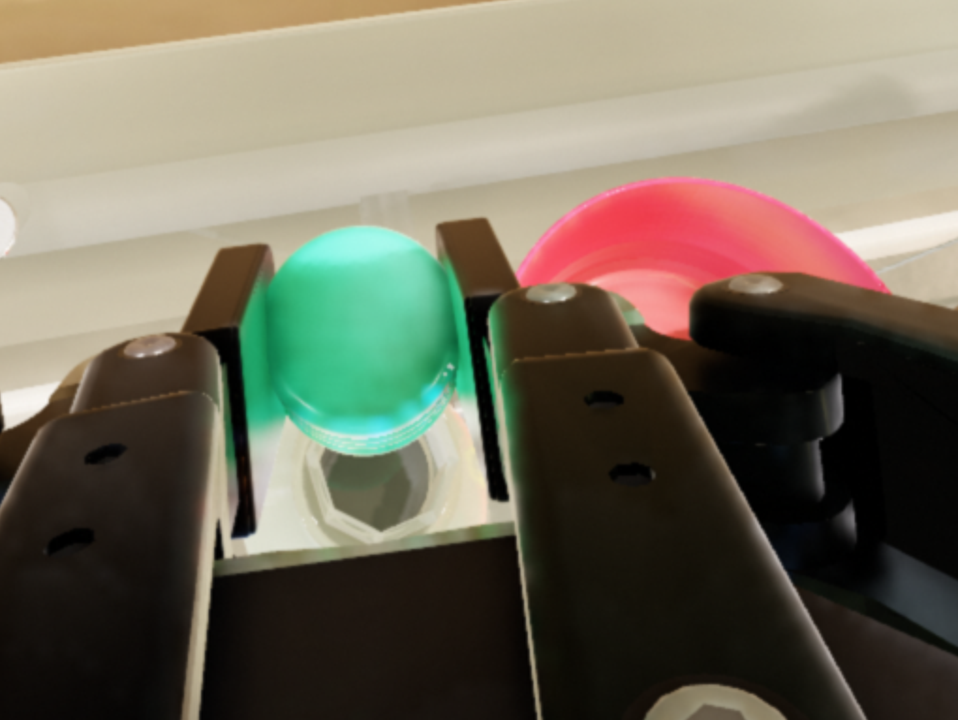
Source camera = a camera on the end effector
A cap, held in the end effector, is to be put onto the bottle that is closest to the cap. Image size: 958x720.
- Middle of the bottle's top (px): [383, 457]
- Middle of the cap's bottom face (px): [366, 355]
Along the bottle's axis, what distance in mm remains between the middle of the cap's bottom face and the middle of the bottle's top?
Hard to tell from nearly end-on: roughly 0 to 10 mm. A side view would help.
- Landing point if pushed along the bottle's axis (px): [365, 359]
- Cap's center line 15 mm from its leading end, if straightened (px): [370, 330]
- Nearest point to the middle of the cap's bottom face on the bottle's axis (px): [384, 454]
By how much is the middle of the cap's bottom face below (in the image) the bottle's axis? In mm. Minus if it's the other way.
-12.5
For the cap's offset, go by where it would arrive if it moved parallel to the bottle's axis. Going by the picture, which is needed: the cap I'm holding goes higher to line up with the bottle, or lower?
lower
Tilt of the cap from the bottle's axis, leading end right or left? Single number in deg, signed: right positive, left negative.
5
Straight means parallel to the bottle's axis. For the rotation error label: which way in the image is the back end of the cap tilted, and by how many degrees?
Left, 5°
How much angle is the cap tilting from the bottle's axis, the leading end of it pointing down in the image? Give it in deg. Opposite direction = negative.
3
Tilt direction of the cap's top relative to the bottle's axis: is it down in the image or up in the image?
Up
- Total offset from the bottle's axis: 12.8 mm
